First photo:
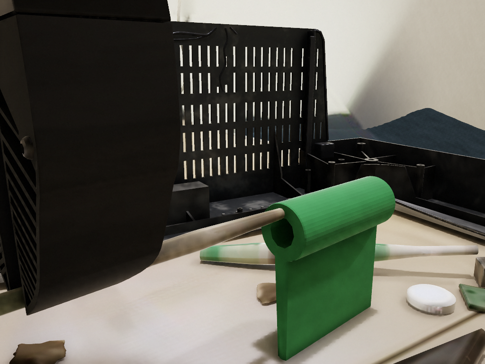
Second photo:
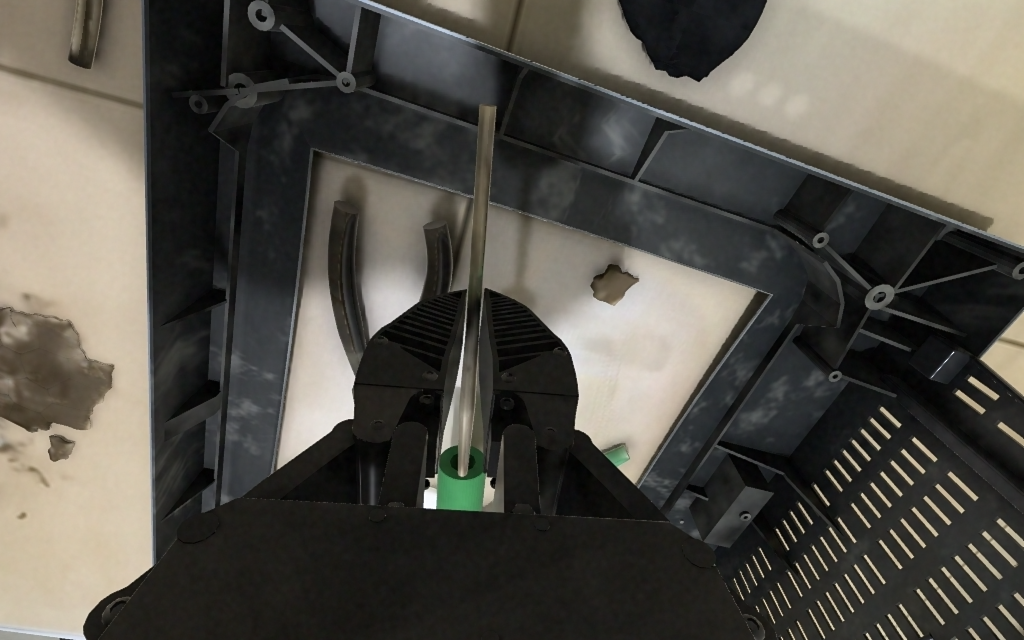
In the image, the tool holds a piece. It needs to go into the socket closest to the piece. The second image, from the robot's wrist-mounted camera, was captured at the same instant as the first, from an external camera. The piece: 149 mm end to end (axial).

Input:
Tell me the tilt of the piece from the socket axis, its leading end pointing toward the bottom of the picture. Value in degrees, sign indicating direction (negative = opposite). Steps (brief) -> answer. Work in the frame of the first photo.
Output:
Leading end at (280, 213)
50 mm back along its center line: (160, 252)
If it were straight, that would be at (160, 251)
The difference has a component of 0.9 px toward the bottom of the picture
At about 3.53 px/mm, that's 0.9 / 3.53 = 0.3 mm
Its tail end leans asin(0.3 / 50) = 0° that way
Answer: 0

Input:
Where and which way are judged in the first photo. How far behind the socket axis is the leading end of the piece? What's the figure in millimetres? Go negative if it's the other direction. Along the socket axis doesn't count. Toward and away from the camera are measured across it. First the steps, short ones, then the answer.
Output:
The first photo: leading end at (280, 213), socket at (281, 232)
The second photo: leading end at (462, 473), socket at (462, 461)
Let g be the gap along the axis, d the offset away from the first photo's camera, and s the offset downward in the first photo
s ≈ -6.6 mm
In the first photo it looks -1.9 mm out along the axis: 0.73 g + 0.69 d + 0.02 s = -1.9
In the second photo it looks 0.3 mm across the axis (right is positive): 0.89 d - 0.46 s = 0.3
Solving: g = 0.5 mm, d = -3.1 mm
Answer: -3.1
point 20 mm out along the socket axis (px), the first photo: (241, 247)
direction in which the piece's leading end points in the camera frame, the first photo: [0.74, -0.17, 0.65]
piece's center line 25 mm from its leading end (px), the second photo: (465, 429)
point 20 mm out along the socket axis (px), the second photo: (465, 427)
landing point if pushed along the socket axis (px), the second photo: (462, 474)
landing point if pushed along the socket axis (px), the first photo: (281, 213)
